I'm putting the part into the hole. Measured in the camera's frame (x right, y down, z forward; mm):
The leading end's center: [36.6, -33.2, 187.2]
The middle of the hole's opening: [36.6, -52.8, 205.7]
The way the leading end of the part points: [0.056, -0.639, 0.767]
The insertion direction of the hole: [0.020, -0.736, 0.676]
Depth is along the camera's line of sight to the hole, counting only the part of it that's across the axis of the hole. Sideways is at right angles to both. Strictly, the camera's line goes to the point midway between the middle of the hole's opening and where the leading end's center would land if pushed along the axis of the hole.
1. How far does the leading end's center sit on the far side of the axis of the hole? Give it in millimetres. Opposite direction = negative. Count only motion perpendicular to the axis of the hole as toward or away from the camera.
-0.2
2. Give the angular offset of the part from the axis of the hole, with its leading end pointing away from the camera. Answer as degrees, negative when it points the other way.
8
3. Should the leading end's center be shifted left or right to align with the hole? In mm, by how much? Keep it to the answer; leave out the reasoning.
Left, 0.6 mm
